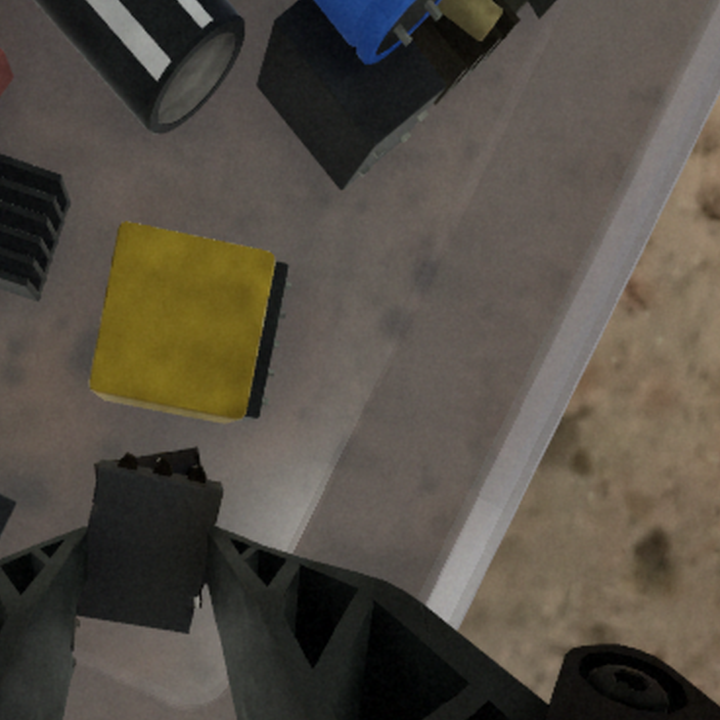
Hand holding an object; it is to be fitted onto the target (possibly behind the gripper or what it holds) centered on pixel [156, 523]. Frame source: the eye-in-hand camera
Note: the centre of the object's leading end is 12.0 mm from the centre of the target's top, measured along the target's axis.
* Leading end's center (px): [145, 542]
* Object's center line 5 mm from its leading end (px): [145, 555]
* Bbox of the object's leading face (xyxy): [74, 458, 220, 619]
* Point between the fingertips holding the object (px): [146, 538]
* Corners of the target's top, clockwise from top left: [92, 462], [199, 446], [219, 583], [114, 600]
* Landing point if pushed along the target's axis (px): [146, 531]
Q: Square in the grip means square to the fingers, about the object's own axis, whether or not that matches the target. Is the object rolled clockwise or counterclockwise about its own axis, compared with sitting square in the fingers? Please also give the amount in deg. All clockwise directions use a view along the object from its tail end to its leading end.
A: Clockwise, 12°
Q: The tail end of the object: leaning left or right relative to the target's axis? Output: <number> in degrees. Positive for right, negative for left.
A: 1
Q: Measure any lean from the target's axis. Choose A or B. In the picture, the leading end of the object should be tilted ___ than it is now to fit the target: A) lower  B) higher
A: A
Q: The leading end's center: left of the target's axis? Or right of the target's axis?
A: Left
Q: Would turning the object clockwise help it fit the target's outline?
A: No.
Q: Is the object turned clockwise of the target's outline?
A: Yes.
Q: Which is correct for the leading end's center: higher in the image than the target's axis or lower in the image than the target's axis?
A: Lower
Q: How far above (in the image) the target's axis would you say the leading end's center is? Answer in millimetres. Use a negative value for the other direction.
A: -2
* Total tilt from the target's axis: 15°
